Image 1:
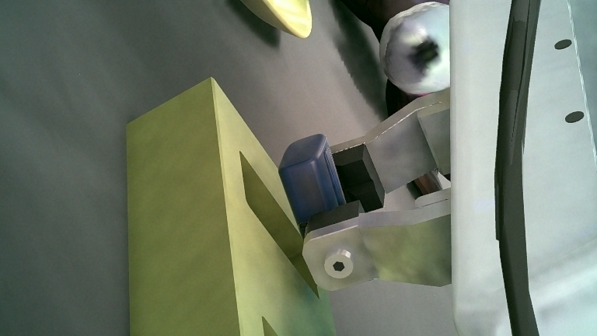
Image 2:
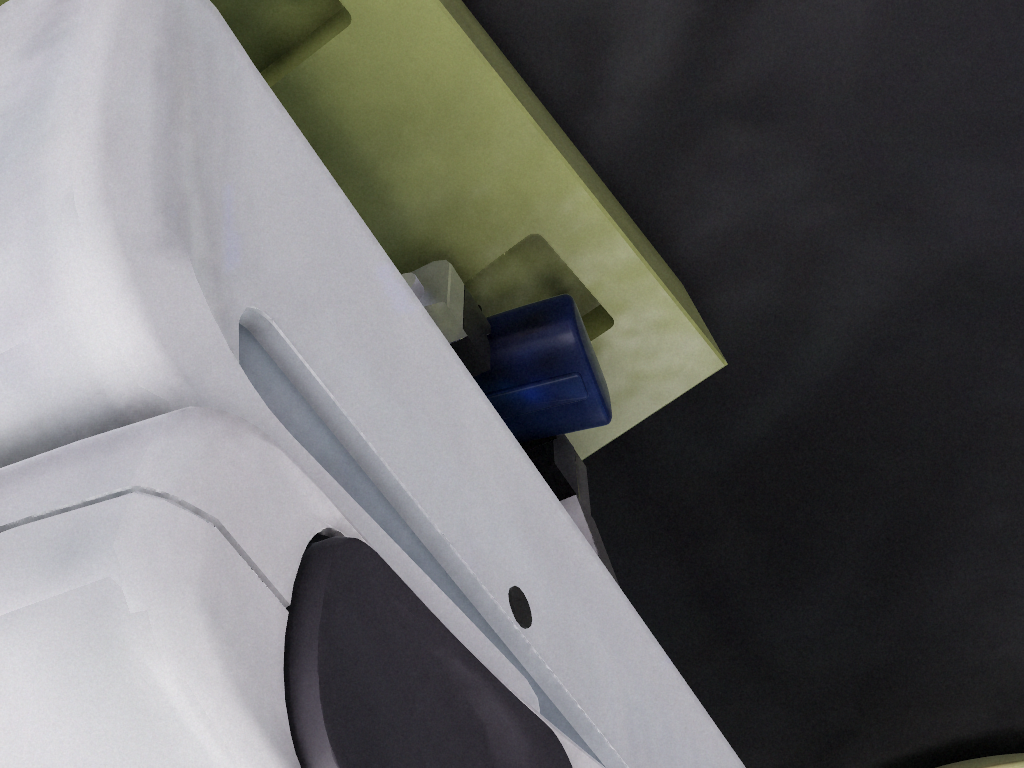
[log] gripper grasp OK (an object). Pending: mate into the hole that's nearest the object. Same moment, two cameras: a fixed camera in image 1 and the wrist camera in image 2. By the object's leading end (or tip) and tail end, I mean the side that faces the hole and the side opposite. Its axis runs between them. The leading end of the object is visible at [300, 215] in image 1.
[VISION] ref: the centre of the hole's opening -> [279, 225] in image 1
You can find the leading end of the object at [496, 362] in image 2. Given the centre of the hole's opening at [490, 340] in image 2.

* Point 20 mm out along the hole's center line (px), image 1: [338, 193]
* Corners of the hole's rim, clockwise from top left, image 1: [238, 148], [309, 246], [320, 303], [246, 202]
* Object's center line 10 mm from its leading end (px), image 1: [332, 206]
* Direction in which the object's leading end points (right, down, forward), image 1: [-0.94, 0.25, 0.24]
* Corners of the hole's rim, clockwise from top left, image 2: [359, 357], [536, 229], [617, 323], [449, 438]
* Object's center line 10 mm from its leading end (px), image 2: [493, 394]
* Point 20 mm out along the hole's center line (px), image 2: [510, 404]
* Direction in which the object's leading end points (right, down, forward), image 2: [0.03, -0.60, 0.80]
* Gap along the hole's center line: 7 mm
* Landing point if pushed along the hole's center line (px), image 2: [489, 341]
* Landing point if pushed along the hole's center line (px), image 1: [279, 226]

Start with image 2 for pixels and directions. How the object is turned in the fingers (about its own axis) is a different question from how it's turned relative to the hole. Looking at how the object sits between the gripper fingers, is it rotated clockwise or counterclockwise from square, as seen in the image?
Clockwise

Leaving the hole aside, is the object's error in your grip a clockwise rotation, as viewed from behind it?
Yes

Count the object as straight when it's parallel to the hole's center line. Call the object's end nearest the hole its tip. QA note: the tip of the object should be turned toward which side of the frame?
Left

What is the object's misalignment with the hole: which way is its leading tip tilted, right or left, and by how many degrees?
Right, 13 degrees

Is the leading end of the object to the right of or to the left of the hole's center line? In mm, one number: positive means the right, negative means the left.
0

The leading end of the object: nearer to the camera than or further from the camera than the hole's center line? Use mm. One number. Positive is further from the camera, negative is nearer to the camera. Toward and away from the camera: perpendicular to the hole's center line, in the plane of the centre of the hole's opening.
0

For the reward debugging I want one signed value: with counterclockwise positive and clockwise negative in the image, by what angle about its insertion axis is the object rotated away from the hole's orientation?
-16°

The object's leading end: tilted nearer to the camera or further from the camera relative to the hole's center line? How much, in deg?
Further, 5°

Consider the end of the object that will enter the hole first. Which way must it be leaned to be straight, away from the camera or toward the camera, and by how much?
Toward the camera, 5°

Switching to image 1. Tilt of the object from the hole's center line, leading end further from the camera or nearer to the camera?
Further

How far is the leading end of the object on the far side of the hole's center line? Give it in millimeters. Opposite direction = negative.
0

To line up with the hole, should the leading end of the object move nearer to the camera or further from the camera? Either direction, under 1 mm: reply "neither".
neither
